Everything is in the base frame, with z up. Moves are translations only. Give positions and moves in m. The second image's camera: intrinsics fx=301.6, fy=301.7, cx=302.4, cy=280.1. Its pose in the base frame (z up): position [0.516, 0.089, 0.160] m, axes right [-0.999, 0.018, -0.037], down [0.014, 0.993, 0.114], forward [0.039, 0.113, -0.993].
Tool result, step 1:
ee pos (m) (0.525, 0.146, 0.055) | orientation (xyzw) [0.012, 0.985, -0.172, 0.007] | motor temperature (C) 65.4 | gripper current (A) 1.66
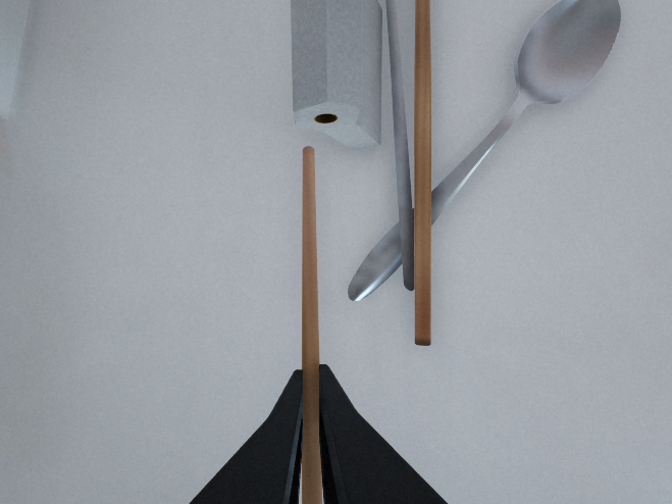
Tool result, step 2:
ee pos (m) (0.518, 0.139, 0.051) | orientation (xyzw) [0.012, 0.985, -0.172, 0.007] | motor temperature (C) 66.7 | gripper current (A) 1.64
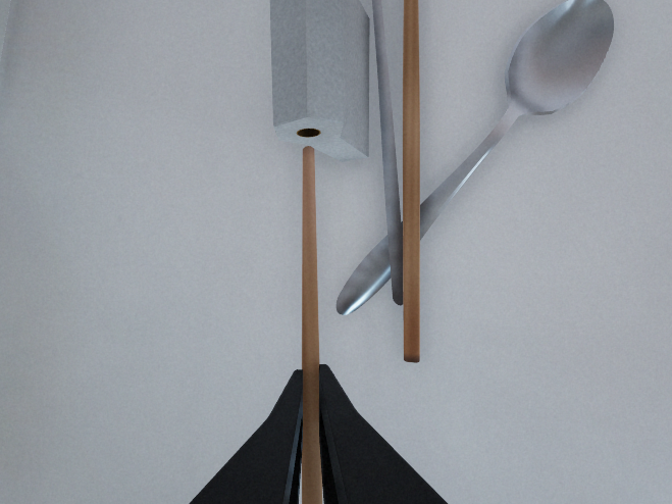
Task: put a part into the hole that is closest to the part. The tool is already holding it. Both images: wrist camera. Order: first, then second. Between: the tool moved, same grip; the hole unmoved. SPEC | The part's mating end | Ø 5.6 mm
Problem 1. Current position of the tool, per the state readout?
(0.518, 0.139, 0.051)
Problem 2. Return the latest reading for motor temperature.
66.7 C
